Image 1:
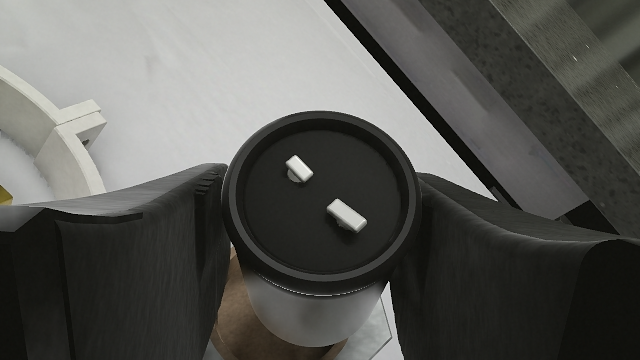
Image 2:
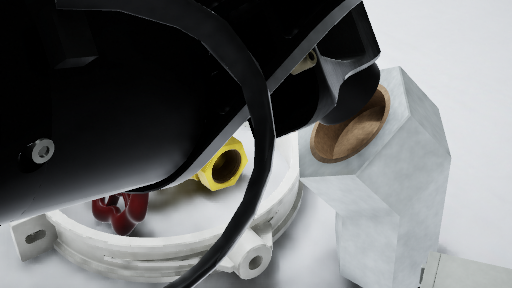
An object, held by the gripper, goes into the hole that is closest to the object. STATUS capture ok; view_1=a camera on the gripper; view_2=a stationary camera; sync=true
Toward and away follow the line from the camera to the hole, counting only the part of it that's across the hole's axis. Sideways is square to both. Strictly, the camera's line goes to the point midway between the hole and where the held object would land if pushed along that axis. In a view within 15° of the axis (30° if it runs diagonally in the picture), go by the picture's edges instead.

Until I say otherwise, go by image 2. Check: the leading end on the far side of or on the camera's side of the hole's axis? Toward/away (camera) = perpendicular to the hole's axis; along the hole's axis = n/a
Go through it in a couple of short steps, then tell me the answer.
Image 2: leading end at x=348, y=94, hole at x=348, y=122
Image 1: leading end at x=313, y=281, hole at x=280, y=301
Let g be the gap along the axis, d the offset away from image 2's camera, and s the offset downward in image 2
s ≈ -6.8 mm
In image 2 it looks 6.6 mm out along the axis: 0.83 g + 0.56 d + 0.01 s = 6.6
In image 1 it looks 3.8 mm out along the axis: 0.22 g + 0.81 d - 0.55 s = 3.8
Solving: g = 9.8 mm, d = -2.6 mm
So: Camera's side
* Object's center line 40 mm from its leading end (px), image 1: x=321, y=203
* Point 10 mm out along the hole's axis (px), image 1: x=280, y=290
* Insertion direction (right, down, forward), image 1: [-0.06, 0.43, 0.90]
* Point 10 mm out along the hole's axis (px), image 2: x=331, y=105
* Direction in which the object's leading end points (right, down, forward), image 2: [0.67, 0.58, 0.47]
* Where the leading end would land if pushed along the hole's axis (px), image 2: x=365, y=111
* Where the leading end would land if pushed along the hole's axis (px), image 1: x=310, y=292
